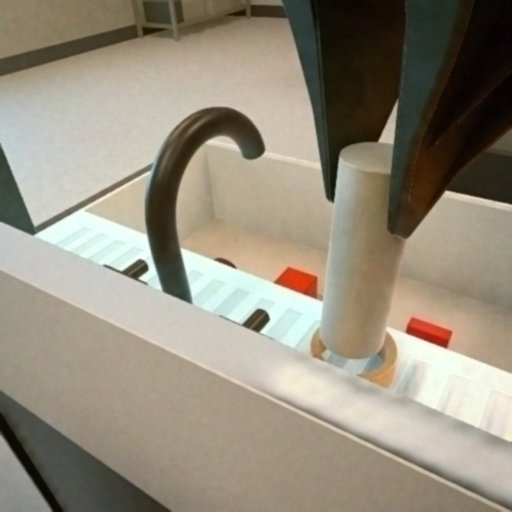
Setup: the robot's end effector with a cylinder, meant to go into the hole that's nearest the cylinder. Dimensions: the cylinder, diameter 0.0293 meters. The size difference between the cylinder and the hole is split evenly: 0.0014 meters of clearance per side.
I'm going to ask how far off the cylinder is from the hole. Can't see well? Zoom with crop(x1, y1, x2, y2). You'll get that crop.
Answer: crop(170, 150, 470, 450)
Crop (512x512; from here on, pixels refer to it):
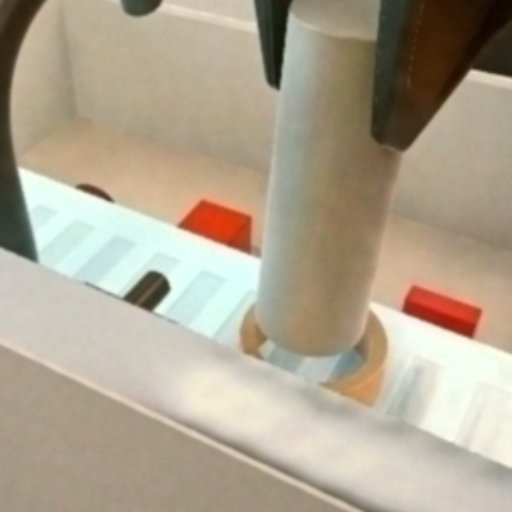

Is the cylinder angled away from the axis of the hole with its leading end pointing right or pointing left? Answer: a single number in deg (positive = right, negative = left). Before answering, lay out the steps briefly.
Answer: Leading end at [309, 318]
50 mm back along its center line: [334, 164]
If it were straight, that would be at [322, 168]
The difference has a component of 12.1 px right
At about 4.36 px/mm, that's 12.1 / 4.36 = 2.8 mm
Its top leans asin(2.8 / 50) = 3° that way, so its leading end points left
So: -3

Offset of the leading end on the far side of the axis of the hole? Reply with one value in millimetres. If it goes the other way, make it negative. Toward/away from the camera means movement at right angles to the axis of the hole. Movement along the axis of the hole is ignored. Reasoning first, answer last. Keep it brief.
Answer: Leading end at [309, 318], hole at [312, 334]
Gap along the axis ≈ 7.4 mm
Pushed straight in, it lands at [307, 337]
Its miss has a component of 2.9 px toward the camera
Scale that way ≈ 2.66 px/mm
Offset = 2.9 / 2.66 = 1.1 mm
So: -1.1

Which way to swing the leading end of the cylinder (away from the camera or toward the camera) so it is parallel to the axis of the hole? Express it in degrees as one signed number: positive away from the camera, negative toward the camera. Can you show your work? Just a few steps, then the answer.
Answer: Leading end at [309, 318]
50 mm back along its center line: [334, 164]
If it were straight, that would be at [322, 168]
The difference has a component of 5.8 px away from the camera
At about 2.42 px/mm, that's 5.8 / 2.42 = 2.4 mm
Its top leans asin(2.4 / 50) = 3° that way, so its leading end points toward the camera
So: 3

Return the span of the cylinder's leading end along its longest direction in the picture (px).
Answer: 111 px

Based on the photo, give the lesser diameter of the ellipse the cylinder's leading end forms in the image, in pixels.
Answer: 74 px

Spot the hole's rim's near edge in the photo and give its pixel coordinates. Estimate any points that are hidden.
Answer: [308, 380]

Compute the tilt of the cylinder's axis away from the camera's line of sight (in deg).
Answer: 47 deg

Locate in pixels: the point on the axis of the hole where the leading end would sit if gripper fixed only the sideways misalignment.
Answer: [314, 316]
